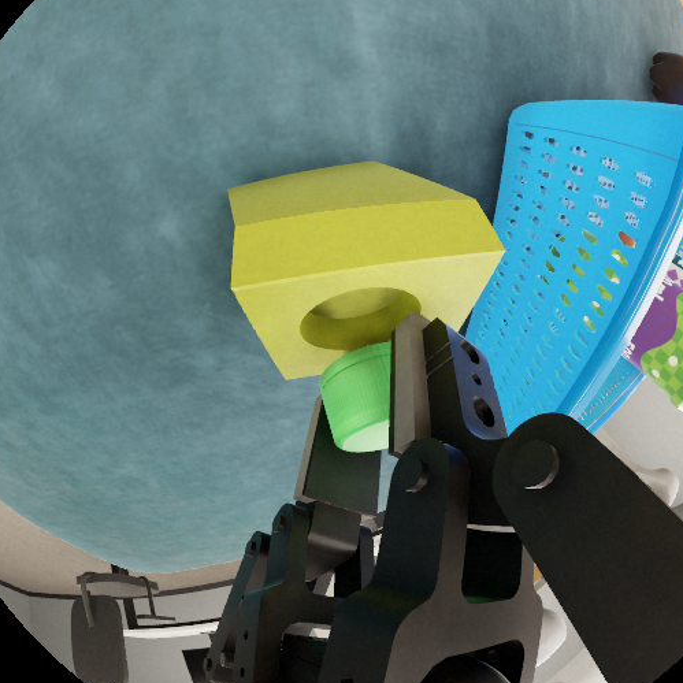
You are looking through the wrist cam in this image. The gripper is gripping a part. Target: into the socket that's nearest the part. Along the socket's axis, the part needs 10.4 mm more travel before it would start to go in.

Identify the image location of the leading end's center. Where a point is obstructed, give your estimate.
(373, 373)

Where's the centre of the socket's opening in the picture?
(361, 323)

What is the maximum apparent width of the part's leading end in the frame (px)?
110 px

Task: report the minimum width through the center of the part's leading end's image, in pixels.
50 px

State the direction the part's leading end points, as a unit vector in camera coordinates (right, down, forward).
[-0.25, -0.76, 0.59]

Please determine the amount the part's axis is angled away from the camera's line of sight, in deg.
63 deg

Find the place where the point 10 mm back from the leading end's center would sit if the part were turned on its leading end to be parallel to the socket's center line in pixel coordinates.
(381, 407)

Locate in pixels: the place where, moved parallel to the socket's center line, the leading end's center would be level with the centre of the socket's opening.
(366, 340)

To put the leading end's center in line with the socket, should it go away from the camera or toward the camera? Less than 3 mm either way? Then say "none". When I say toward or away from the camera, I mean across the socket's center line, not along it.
Toward

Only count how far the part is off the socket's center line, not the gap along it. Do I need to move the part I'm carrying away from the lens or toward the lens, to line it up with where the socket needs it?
I need to move it toward the lens.

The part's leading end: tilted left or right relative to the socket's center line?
Left

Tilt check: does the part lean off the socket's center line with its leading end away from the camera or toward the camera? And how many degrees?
Away, 9 deg
